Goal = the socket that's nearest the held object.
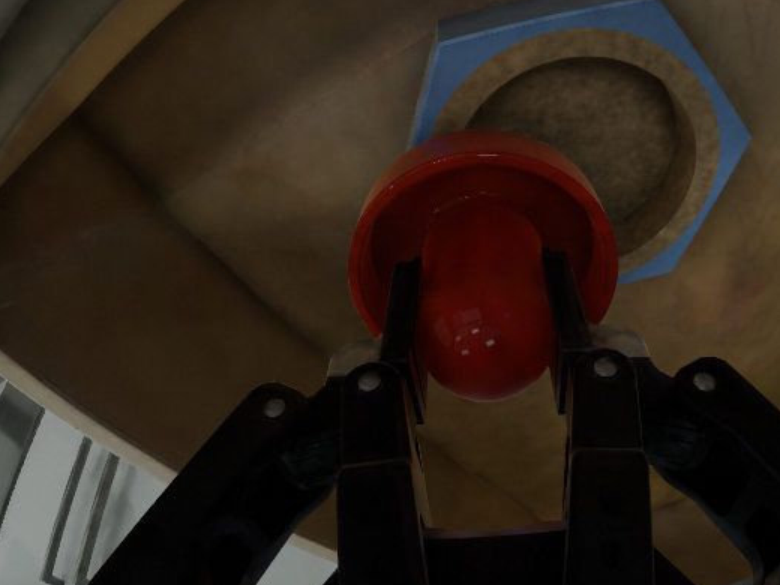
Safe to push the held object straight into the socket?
No. Swing the held object's tail end 10 degrees to the far side, pivoting on its leading end. Shift the held object 33.1 mm right and 10.6 mm to the near side. Then push it straight in.

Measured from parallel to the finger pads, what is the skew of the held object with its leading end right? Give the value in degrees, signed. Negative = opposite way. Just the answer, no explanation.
0

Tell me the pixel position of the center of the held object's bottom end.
[482, 246]

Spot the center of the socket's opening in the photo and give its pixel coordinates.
[579, 176]

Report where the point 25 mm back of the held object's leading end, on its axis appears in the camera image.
[484, 294]

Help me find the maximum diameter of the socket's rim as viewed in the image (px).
249 px

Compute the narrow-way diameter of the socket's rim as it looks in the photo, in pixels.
208 px

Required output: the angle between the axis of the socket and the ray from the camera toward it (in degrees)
35 degrees

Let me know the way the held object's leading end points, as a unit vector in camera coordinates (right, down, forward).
[-0.02, -0.52, 0.85]

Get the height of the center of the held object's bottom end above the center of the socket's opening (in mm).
8.5 mm

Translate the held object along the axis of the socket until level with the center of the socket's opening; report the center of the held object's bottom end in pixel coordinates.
[480, 229]
